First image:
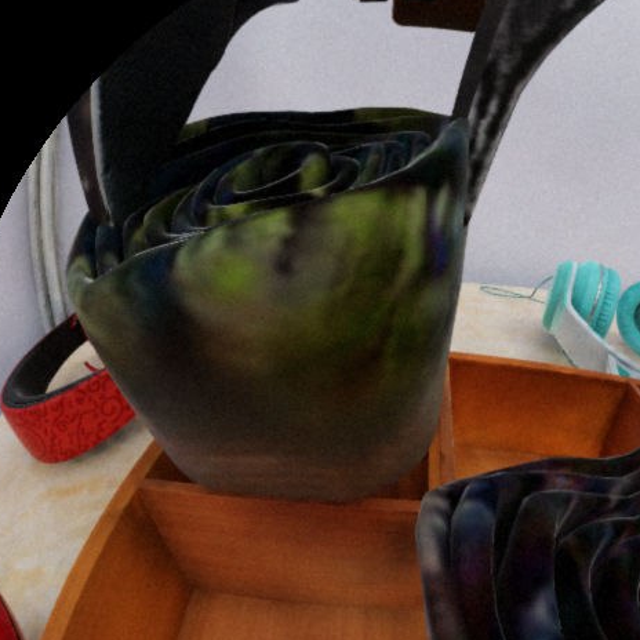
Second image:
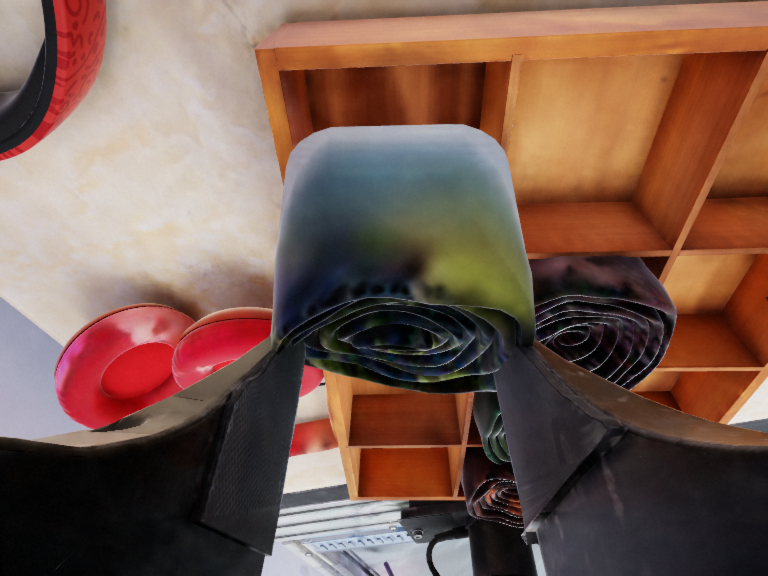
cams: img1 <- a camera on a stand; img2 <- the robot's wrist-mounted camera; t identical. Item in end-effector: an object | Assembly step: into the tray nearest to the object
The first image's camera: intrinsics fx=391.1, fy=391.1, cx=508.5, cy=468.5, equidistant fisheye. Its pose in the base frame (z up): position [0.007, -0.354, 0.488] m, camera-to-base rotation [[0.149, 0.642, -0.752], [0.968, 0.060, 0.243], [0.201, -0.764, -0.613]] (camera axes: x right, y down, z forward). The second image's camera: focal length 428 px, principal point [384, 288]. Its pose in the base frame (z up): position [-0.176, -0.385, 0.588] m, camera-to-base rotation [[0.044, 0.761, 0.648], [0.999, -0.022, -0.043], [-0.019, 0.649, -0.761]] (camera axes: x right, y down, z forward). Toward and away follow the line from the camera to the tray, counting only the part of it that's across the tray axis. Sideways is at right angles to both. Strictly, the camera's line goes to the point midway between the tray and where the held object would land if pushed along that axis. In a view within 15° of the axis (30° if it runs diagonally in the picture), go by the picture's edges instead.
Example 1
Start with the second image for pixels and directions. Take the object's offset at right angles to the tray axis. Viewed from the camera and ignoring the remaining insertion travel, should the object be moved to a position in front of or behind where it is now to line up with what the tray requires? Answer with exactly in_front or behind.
in_front
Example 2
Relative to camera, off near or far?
Far
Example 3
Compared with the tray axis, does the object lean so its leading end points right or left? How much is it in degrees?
0.4° right
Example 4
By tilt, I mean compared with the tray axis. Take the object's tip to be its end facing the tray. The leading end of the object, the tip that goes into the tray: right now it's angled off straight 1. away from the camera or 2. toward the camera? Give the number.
2
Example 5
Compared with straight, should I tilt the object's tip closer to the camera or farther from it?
Farther from the camera.
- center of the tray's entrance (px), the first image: [313, 400]
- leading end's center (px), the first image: [303, 367]
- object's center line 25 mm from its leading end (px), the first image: [288, 295]
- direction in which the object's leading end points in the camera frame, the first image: [-0.23, 0.49, 0.84]
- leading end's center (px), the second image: [396, 206]
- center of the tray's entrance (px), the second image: [396, 175]
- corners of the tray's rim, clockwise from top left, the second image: [277, 70], [512, 59], [486, 254], [313, 258]
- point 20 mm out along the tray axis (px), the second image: [397, 199]
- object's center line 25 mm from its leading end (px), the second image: [396, 260]
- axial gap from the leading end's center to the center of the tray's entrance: 14.2 mm
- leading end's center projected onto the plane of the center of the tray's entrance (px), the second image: [396, 188]
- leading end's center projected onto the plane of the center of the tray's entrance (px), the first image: [307, 410]
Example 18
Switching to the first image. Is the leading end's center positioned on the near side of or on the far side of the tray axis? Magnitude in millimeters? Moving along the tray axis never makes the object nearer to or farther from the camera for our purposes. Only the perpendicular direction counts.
5.5 mm to the near side
